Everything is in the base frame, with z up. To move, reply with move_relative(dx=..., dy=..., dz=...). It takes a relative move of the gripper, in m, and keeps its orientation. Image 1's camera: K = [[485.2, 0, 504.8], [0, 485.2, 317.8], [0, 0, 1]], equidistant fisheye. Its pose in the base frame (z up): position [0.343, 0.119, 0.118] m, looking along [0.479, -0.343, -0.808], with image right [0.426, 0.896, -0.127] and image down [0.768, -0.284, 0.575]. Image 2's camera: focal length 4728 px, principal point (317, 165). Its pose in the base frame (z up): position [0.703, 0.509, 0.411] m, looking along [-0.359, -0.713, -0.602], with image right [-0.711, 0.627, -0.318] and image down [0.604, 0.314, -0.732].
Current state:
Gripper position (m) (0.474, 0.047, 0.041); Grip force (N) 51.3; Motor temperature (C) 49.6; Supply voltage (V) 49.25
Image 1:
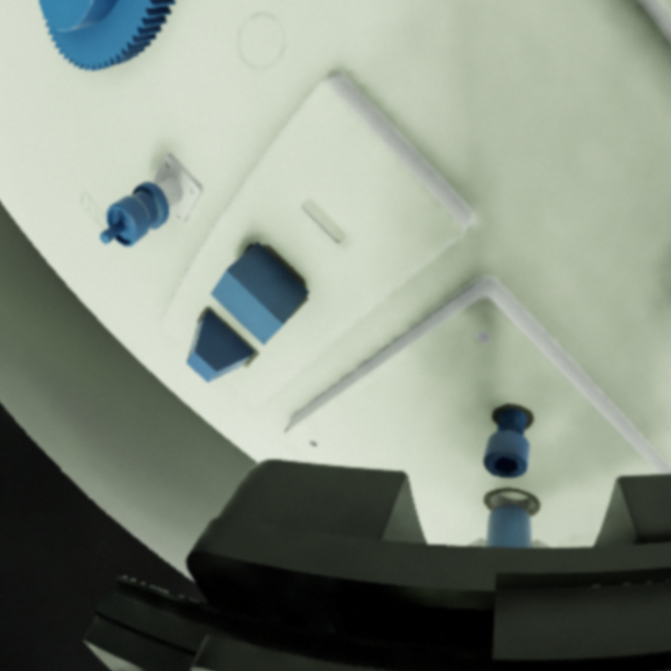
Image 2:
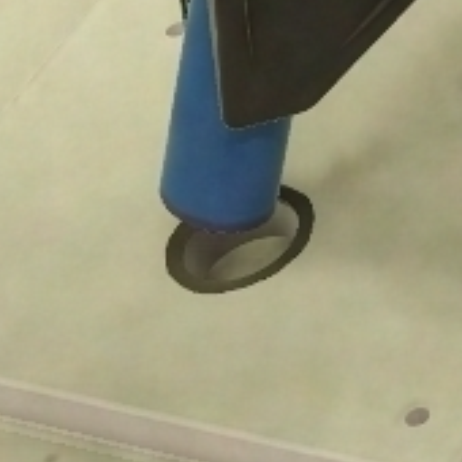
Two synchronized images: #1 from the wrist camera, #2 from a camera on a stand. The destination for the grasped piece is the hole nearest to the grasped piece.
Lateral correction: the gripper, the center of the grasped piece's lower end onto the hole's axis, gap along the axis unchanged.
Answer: move_relative(dx=0.000, dy=0.000, dz=0.000)
